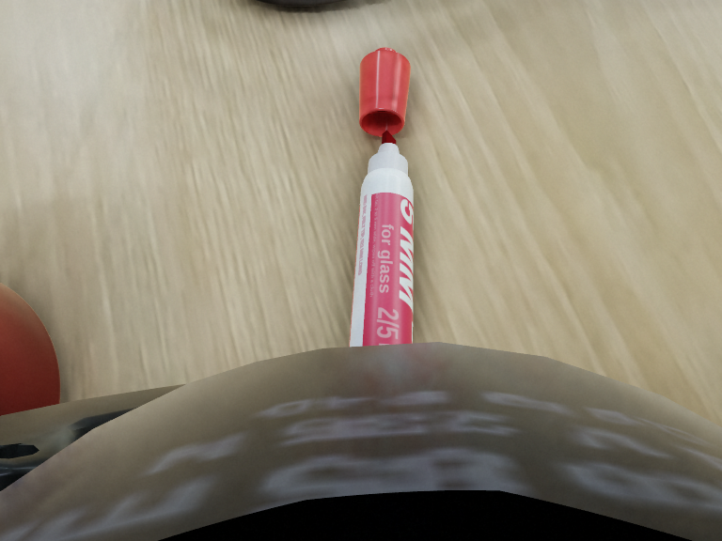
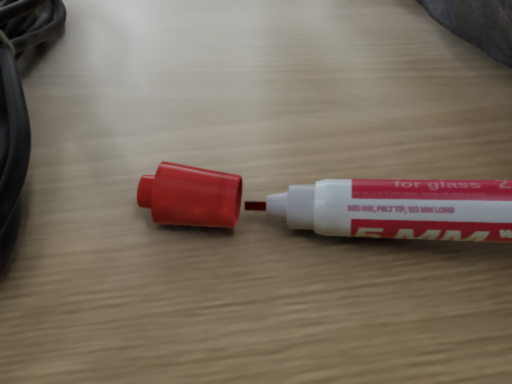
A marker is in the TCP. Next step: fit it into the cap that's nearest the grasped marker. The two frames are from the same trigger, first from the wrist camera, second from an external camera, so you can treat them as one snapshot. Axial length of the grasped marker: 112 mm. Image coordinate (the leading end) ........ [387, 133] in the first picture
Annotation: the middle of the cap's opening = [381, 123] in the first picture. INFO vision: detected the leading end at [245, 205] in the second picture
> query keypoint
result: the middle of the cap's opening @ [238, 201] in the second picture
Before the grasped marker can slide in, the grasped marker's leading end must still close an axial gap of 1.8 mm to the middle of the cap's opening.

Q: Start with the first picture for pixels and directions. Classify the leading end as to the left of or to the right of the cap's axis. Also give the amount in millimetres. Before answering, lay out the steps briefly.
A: Leading end at [387, 133], cap at [381, 123]
Gap along the axis ≈ 1.8 mm
Pushed straight in, it lands at [387, 129]
Its miss has a component of 6.4 px right
Scale that way ≈ 3.01 px/mm
Offset = 6.4 / 3.01 = 2.1 mm
Final answer: Right, 2.1 mm
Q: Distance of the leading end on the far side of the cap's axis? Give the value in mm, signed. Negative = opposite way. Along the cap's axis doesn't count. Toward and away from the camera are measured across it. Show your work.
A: The first picture: leading end at [387, 133], cap at [381, 123]
The second picture: leading end at [245, 205], cap at [238, 201]
Let g be the gap along the axis, d the offset away from the first picture's camera, and s the offset to the right in the first picture
s ≈ 2.1 mm
In the first picture it looks 3.1 mm out along the axis: 0.79 g + 0.61 d = 3.1
In the second picture it looks 0.9 mm across the axis (down is positive): 0.79 d - 0.61 s = 0.9
Solving: g = 1.8 mm, d = 2.8 mm
Final answer: 2.8
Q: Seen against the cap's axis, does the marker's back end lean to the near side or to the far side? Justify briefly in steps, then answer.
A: If it were straight, the marker would be seen about 53° from end-on
It's seen about 47° from end-on
Its back end leans 53 - 47 = 6° to the near side, so its leading end points to the far side
Final answer: Near side
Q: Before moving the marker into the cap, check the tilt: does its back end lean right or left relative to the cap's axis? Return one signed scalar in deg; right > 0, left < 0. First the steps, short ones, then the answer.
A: Leading end at [387, 133]
50 mm back along its center line: [382, 260]
If it were straight, that would be at [379, 269]
The difference has a component of 1.9 px right
At about 3.36 px/mm, that's 1.9 / 3.36 = 0.6 mm
Its back end leans asin(0.6 / 50) = 1° that way, so its leading end points left
Final answer: 1
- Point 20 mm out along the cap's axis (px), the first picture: [378, 174]
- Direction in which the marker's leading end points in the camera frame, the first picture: [0.05, -0.86, 0.51]
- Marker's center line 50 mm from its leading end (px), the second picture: [419, 209]
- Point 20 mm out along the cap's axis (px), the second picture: [307, 209]
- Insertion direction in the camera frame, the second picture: [-0.99, -0.11, 0.09]
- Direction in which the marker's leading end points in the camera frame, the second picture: [-0.99, -0.02, 0.14]
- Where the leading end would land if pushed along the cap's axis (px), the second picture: [239, 205]
